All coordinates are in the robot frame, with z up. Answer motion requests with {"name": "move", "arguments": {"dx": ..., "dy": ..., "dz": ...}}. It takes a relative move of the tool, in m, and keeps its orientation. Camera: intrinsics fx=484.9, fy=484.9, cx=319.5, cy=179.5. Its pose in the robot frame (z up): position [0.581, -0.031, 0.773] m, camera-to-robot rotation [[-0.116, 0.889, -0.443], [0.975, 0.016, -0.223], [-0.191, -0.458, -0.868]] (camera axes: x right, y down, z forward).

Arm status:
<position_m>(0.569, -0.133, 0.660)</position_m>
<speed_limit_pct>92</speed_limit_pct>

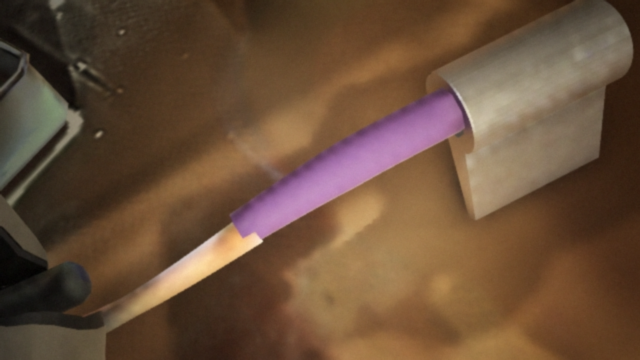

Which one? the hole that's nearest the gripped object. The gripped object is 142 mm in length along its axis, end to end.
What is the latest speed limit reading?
92%
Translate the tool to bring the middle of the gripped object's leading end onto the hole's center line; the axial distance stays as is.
{"name": "move", "arguments": {"dx": -0.002, "dy": -0.001, "dz": -0.005}}
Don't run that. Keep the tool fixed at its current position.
{"name": "move", "arguments": {"dx": 0.000, "dy": 0.000, "dz": 0.000}}
